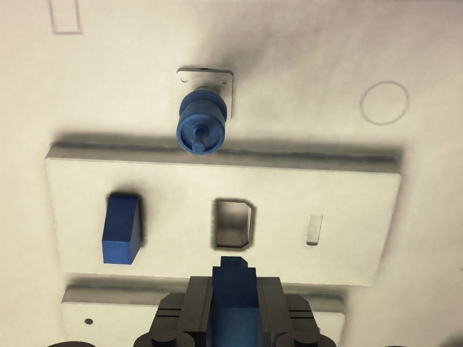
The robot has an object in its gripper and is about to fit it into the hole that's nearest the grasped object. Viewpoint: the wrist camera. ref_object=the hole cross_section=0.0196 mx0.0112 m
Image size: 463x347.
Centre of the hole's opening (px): (233, 225)
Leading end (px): (233, 279)
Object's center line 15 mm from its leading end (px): (233, 312)
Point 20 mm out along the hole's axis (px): (233, 264)
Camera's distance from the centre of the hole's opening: 19.1 cm
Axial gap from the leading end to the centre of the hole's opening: 30.3 mm
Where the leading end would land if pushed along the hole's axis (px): (233, 217)
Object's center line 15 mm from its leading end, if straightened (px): (234, 318)
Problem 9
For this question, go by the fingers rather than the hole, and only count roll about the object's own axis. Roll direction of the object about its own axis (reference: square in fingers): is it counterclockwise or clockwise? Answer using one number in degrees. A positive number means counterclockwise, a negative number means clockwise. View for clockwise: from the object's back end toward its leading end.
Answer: 0
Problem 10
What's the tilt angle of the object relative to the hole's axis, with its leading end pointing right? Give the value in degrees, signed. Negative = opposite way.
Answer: 0
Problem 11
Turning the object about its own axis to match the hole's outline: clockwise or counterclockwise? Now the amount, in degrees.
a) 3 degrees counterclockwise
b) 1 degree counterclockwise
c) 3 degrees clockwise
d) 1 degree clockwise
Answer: c
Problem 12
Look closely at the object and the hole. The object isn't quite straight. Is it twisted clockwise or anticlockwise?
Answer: anticlockwise
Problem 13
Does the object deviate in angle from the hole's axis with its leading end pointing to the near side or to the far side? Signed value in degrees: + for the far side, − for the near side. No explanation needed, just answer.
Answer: 7
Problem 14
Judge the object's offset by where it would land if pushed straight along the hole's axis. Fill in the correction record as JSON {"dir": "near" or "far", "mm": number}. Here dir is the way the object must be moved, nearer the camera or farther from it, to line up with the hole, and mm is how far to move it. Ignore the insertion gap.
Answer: {"dir": "far", "mm": 3.5}
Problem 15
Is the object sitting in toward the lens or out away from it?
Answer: in
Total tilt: 7 degrees
